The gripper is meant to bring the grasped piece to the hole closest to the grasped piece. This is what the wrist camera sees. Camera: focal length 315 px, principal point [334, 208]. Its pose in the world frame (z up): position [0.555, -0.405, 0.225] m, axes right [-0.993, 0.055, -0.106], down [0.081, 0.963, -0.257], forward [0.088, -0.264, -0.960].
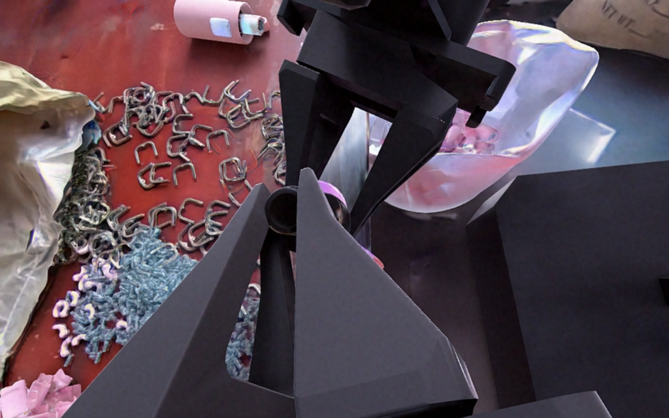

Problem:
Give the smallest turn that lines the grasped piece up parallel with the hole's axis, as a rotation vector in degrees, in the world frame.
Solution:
[8, -4, 0]

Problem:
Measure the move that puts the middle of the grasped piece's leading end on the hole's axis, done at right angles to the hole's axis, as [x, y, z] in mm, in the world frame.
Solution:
[3.7, -7.3, 0.0]

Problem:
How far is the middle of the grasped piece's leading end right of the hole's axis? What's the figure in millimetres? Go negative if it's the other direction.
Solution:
4.1

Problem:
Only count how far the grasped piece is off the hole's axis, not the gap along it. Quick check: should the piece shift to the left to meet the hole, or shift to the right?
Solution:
It should shift to the left.

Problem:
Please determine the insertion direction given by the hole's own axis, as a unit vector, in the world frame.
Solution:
[0.00, 0.00, -1.00]

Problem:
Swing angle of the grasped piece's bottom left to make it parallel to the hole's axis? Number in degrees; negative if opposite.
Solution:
4

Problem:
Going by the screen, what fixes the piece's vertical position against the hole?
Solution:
Bring it higher

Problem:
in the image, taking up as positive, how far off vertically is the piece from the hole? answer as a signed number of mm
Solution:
-7.1 mm

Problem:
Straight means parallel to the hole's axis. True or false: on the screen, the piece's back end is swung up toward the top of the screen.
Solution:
False

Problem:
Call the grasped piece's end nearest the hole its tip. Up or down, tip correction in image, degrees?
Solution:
Down 8°
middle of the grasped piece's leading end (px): [321, 222]
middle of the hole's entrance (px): [314, 210]
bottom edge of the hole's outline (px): [314, 239]
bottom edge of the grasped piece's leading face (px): [322, 252]
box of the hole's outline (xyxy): [286, 183, 343, 239]
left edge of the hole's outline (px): [286, 211]
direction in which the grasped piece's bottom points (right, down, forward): [0.17, 0.12, 0.98]
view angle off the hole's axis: 18 deg
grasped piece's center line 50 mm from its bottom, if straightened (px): [298, 188]
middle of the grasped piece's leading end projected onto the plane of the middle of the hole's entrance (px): [323, 224]
